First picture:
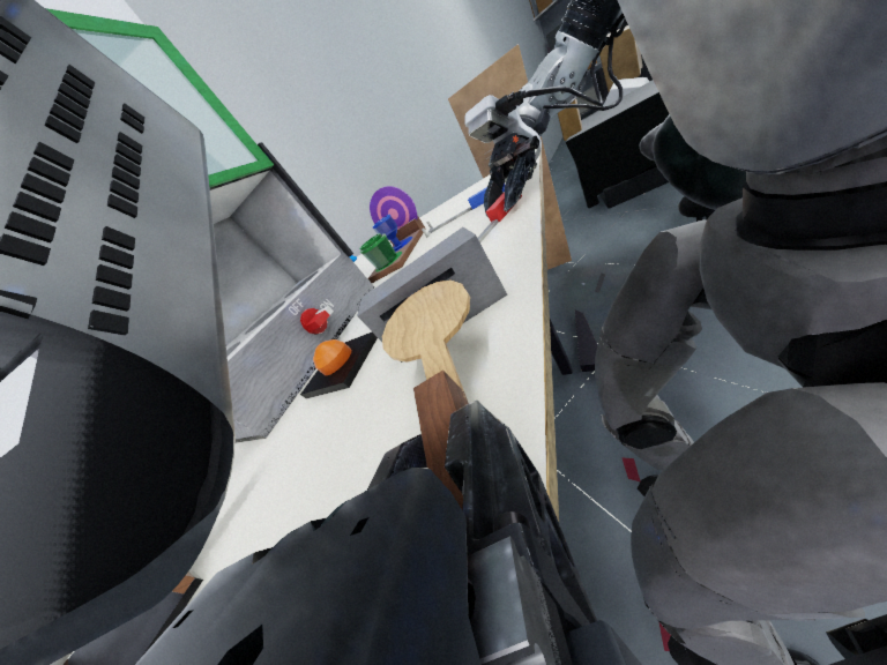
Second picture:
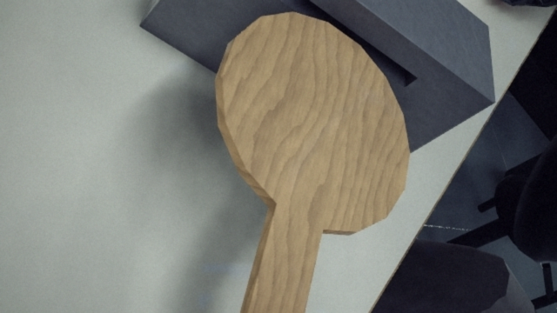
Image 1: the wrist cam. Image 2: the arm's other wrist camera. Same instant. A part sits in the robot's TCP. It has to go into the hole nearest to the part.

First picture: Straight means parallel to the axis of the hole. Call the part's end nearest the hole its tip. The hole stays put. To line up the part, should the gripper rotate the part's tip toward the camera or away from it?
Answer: Rotate the tip 7.5° away from the camera.

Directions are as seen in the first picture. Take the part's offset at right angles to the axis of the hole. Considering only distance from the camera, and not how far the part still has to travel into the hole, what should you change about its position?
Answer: Move it farther from the camera

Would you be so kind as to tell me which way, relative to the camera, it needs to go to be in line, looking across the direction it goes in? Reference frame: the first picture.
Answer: Away from the camera

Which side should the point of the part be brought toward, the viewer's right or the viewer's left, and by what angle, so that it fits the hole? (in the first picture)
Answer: The viewer's right, 2.2°
